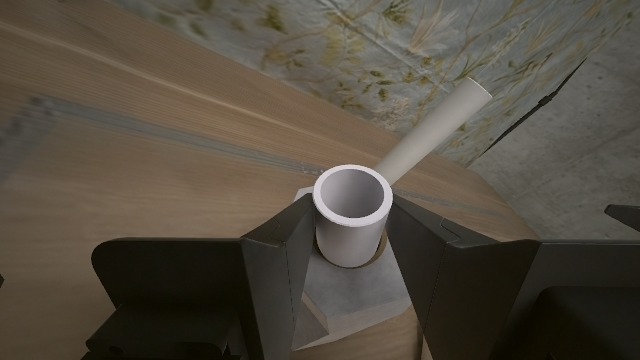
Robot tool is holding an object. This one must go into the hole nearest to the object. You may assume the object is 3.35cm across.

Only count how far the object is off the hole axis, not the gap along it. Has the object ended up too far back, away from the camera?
No
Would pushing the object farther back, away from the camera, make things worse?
No
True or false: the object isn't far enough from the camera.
True
